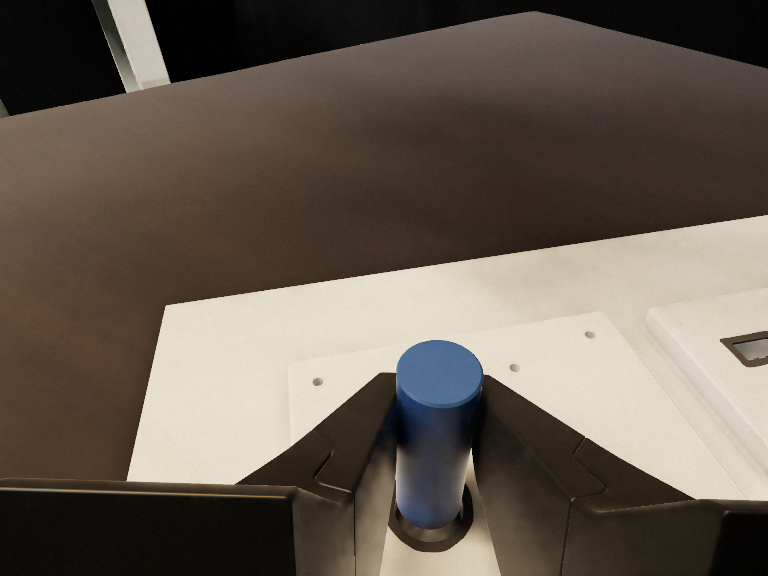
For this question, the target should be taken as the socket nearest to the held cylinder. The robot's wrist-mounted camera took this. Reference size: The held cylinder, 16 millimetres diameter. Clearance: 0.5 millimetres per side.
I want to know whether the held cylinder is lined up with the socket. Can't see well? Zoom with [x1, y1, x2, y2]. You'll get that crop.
[290, 296, 570, 576]
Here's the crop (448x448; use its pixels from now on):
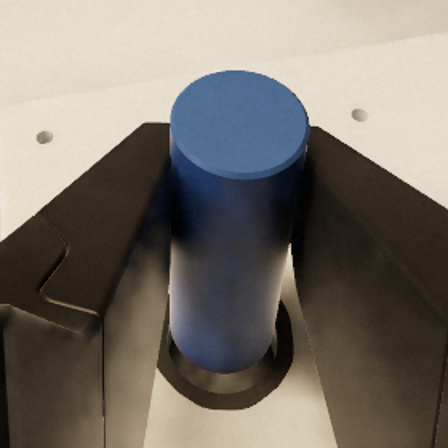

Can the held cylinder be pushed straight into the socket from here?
No. Move the held cylinder 2 mm closer to the camera. Then slide it straight in.

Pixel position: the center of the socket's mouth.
(221, 336)

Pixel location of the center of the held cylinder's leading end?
(221, 322)

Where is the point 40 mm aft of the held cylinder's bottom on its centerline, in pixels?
(235, 166)

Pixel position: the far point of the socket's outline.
(223, 284)

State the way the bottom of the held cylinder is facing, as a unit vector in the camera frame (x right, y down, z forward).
[0.02, 0.76, 0.66]

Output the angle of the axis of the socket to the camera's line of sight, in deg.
25°

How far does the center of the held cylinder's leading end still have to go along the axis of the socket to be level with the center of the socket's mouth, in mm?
1 mm

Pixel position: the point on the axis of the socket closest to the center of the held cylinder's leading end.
(222, 332)

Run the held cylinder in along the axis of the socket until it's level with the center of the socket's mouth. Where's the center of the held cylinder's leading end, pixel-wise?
(221, 325)
